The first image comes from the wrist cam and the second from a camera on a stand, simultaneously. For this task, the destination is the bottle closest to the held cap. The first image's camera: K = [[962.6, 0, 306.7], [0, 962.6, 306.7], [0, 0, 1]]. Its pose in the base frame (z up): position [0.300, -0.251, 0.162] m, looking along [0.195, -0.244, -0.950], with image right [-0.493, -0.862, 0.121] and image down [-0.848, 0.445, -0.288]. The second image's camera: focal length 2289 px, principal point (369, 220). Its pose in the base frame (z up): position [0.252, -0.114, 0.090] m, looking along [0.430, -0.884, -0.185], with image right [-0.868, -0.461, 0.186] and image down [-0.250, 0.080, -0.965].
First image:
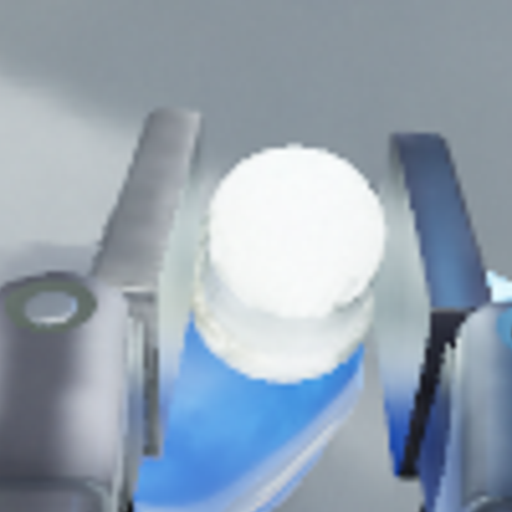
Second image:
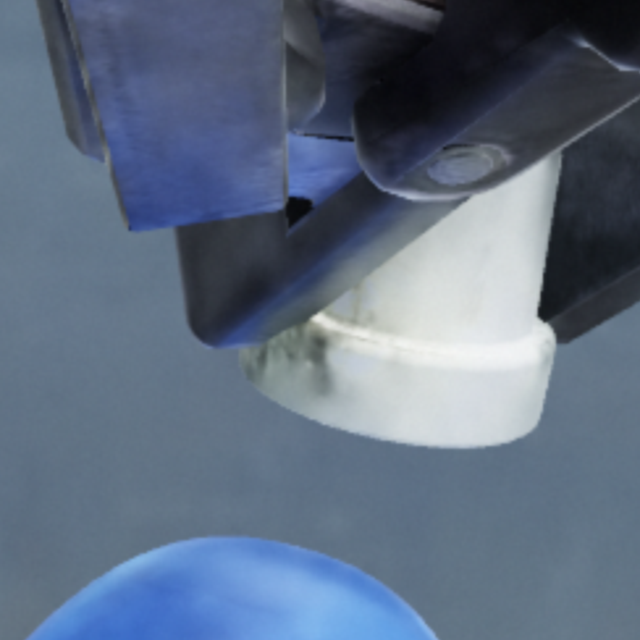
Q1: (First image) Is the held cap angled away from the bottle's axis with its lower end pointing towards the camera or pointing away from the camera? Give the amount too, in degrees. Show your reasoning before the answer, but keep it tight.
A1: Lower end at (283, 286)
20 mm back along its center line: (293, 242)
If it were straight, that would be at (300, 231)
The difference has a component of 12.4 px towards the camera
At about 8.31 px/mm, that's 12.4 / 8.31 = 1.5 mm
Its rear end leans asin(1.5 / 20) = 4° that way, so its lower end points away from the camera
=> Away, 4 degrees
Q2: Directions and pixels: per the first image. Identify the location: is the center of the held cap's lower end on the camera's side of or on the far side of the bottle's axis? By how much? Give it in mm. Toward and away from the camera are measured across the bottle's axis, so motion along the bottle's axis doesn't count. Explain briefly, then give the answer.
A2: The first image: lower end at (283, 286), bottle at (195, 334)
The second image: lower end at (388, 388), bottle at (260, 561)
Let g be the gap along the axis, d the offset away from the first image's camera, and s the offset to the right in the first image
s ≈ 10.7 mm
In the first image it looks 6.7 mm out along the axis: 0.26 g + 0.95 d - 0.14 s = 6.7
In the second image it looks 15.9 mm out along the axis: 0.94 g + 0.3 d + 0.14 s = 15.9
Solving: g = 13.8 mm, d = 4.9 mm
=> Far side, 4.9 mm
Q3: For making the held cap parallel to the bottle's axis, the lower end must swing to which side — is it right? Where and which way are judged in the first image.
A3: No
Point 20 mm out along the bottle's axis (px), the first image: (196, 291)
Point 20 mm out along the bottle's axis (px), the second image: (306, 322)
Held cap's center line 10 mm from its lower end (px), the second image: (412, 274)
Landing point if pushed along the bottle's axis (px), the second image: (358, 543)
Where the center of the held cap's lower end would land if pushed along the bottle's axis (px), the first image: (274, 315)
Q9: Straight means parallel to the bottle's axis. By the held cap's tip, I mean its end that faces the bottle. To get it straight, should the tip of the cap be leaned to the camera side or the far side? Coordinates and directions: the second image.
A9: Lean it 5° to the camera side.
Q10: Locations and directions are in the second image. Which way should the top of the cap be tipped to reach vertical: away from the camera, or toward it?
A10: away
